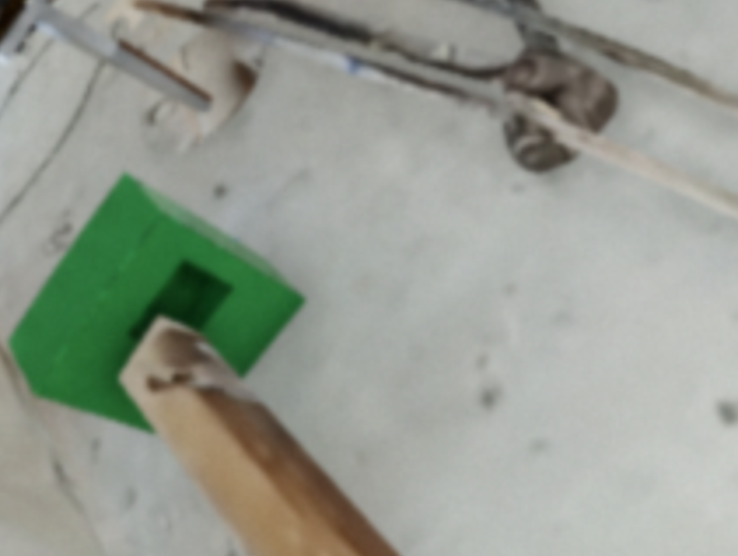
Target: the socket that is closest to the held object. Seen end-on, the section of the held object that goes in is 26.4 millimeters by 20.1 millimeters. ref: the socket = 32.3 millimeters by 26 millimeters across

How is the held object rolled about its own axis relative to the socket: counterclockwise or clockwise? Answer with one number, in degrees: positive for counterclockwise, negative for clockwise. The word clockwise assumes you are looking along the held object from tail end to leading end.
1
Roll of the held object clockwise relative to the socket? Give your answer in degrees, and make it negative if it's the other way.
-1
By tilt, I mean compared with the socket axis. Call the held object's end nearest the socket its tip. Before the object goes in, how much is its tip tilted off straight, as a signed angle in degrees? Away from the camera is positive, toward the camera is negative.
+3°
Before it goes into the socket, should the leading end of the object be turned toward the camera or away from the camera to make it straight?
toward
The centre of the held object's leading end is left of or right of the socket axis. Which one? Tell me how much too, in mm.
15.2 mm left
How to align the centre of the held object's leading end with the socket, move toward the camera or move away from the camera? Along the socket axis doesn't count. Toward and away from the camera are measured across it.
toward
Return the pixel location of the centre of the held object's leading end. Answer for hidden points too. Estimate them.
(159, 355)
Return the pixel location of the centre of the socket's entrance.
(181, 310)
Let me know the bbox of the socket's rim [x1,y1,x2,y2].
[126, 258, 234, 358]
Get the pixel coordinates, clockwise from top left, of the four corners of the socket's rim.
(183, 258), (234, 287), (179, 358), (126, 335)
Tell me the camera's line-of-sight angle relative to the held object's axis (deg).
41
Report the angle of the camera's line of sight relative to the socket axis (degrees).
42
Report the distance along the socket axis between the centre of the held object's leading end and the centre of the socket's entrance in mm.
3.2 mm
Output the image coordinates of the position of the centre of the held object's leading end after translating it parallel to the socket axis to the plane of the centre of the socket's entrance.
(155, 350)
